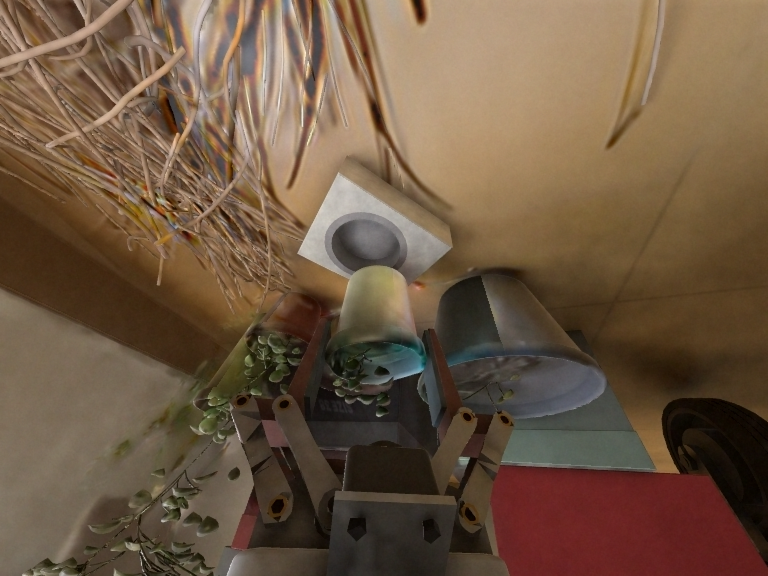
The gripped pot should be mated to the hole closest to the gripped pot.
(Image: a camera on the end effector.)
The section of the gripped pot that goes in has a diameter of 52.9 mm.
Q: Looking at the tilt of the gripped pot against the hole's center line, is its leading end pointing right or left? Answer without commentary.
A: Left
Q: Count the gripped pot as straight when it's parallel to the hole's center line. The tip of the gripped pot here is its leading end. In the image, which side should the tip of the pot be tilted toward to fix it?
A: Right
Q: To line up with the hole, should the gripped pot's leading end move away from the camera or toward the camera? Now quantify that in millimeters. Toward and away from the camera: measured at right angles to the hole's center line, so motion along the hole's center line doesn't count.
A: Toward, 23.1 mm
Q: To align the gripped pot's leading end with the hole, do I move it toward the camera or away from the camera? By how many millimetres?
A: Toward, 23.1 mm
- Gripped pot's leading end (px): [377, 284]
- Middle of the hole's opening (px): [365, 249]
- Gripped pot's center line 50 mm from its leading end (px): [376, 335]
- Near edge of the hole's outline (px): [370, 219]
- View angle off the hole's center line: 40°
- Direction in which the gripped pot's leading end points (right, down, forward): [0.00, -0.74, 0.67]
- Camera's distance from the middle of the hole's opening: 20.5 cm
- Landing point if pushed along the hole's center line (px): [379, 272]
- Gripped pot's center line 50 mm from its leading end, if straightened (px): [370, 335]
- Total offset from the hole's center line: 27.6 mm
